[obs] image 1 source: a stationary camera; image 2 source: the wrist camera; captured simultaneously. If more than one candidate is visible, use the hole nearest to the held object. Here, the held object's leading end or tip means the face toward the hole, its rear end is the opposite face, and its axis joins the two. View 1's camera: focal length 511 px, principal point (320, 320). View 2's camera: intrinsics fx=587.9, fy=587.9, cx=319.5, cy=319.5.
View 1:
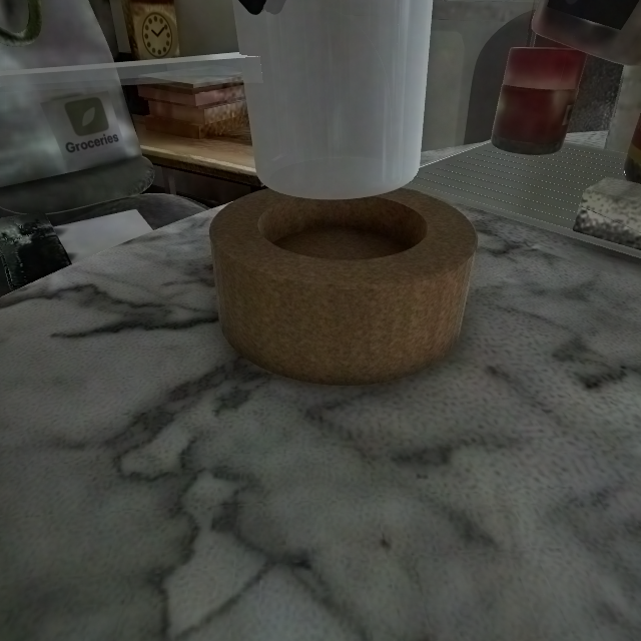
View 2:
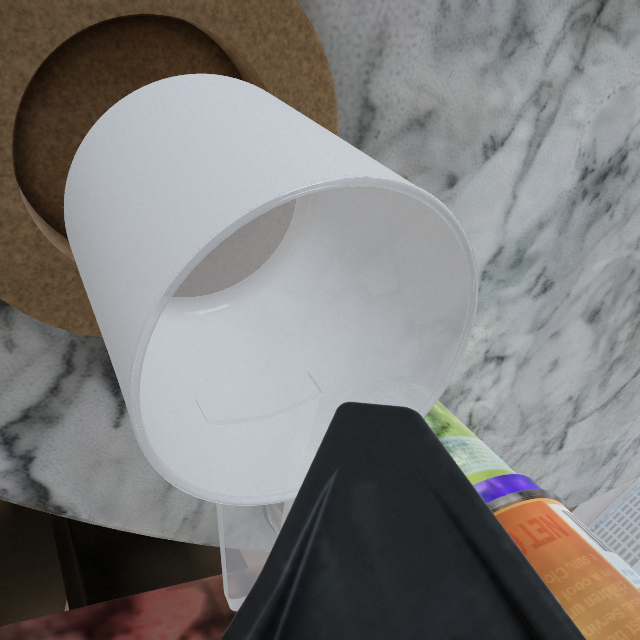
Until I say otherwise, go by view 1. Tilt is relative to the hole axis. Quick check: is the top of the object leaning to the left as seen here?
Yes.
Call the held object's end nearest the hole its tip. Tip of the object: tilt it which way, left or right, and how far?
3° to the left
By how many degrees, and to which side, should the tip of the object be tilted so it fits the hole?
3° to the left
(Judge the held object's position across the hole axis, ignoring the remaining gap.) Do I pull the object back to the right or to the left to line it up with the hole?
right
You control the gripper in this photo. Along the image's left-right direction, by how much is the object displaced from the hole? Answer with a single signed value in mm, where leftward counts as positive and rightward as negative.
+2.0 mm
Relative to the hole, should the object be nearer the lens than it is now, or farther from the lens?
Farther
